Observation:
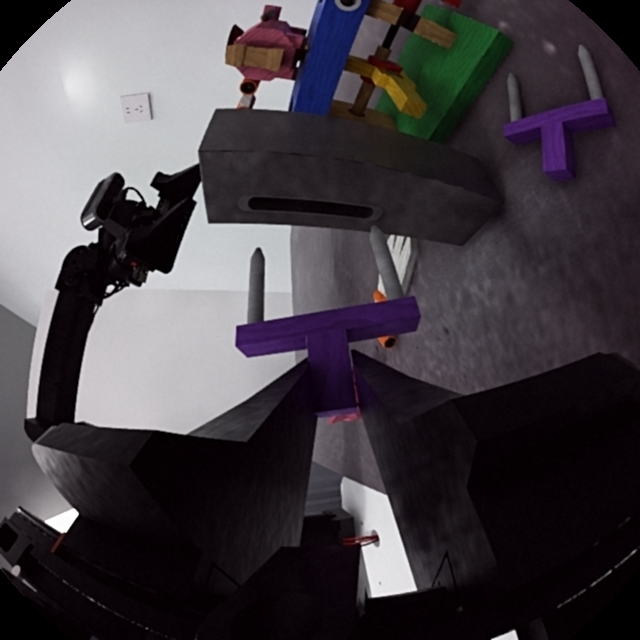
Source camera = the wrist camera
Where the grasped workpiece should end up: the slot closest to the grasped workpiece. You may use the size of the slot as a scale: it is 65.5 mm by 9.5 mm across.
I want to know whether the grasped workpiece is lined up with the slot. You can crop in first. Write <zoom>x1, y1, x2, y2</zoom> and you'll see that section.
<zoom>160, 140, 490, 470</zoom>
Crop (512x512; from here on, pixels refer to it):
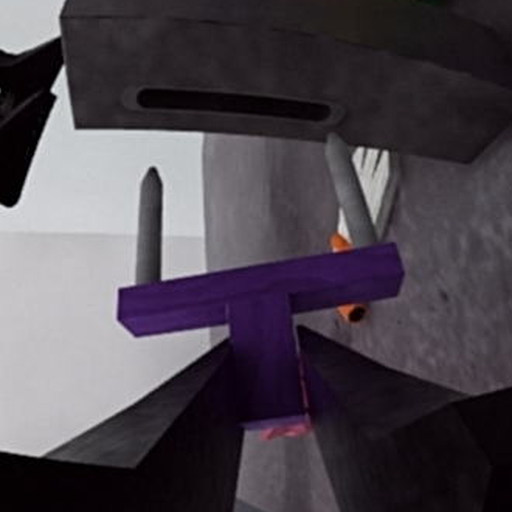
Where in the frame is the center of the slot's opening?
(237, 103)
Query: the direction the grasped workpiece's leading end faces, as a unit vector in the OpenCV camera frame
[-0.10, -0.87, 0.48]
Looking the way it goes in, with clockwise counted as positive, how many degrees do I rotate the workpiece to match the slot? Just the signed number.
+20.7
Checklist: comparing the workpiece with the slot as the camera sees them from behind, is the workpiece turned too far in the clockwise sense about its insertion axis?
No
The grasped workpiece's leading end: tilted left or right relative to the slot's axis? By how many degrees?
left, 1.3°
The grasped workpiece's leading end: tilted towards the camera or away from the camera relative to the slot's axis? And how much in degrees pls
away, 7.8°
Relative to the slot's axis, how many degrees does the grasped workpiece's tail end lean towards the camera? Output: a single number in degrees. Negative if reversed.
7.8
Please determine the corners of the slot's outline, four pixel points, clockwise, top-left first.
(136, 87), (335, 105), (325, 123), (136, 108)
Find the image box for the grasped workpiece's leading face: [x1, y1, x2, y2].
[145, 130, 337, 173]
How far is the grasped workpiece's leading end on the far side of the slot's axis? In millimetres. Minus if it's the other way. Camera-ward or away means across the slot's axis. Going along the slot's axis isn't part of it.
0.7
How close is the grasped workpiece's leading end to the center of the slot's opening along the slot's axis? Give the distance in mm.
19.2 mm
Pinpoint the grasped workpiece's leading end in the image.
(241, 150)
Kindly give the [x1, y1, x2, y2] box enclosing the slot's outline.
[136, 87, 335, 123]
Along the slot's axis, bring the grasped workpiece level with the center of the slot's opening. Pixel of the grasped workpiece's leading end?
(236, 105)
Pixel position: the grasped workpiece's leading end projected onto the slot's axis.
(241, 148)
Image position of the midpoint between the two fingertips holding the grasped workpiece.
(270, 355)
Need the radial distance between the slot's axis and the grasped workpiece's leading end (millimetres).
0.8 mm
